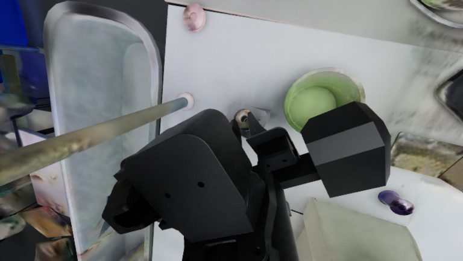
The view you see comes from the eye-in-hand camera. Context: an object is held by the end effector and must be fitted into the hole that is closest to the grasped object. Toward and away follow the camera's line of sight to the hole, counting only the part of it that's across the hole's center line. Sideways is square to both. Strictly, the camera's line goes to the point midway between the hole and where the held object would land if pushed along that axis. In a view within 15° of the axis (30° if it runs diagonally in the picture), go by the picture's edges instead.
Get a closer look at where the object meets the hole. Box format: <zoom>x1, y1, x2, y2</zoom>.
<zoom>200, 80, 300, 180</zoom>
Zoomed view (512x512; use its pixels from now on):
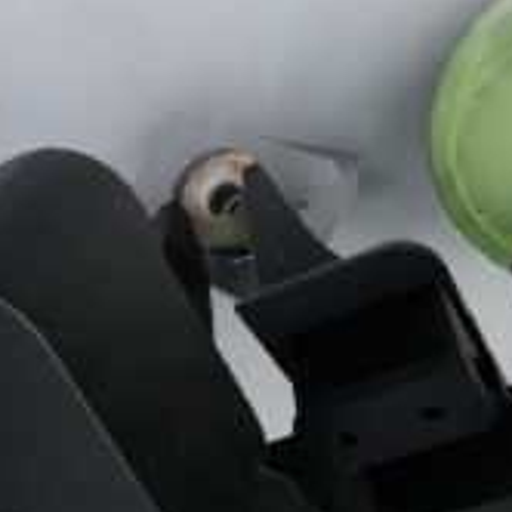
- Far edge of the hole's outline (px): (184, 168)
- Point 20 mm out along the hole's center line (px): (170, 156)
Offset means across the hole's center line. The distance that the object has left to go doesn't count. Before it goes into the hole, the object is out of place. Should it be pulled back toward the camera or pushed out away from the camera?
Pushed out
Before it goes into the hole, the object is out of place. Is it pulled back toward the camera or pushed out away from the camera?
Pulled back
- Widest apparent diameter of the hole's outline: 96 px
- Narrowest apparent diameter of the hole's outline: 73 px
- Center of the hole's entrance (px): (211, 191)
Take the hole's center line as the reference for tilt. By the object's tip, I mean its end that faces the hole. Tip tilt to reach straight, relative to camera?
6° toward the camera.
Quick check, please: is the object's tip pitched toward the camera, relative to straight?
No
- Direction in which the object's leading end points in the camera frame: [0.52, 0.24, 0.82]
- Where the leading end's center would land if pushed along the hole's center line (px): (248, 221)
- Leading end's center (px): (242, 215)
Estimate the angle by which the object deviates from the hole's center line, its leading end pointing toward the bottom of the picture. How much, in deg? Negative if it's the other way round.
-4
